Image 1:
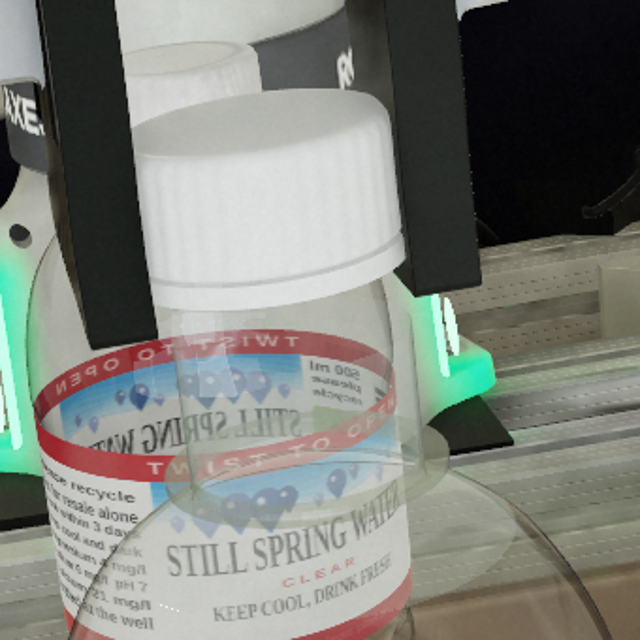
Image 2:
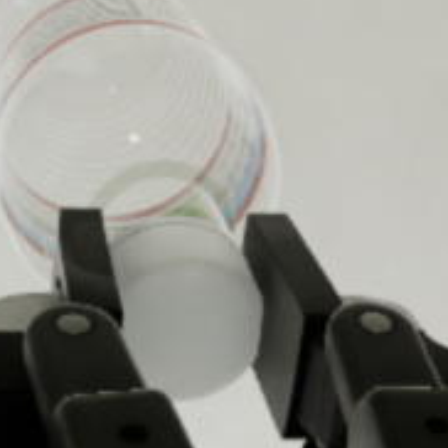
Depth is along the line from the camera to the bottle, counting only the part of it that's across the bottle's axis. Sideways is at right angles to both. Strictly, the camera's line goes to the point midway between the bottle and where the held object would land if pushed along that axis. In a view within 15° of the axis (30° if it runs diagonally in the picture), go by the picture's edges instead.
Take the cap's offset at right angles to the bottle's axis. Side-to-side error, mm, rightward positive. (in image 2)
-1.9 mm

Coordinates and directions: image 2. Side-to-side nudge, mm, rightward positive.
1.9 mm

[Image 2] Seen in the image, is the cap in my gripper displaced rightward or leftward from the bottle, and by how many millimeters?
Leftward, 1.9 mm
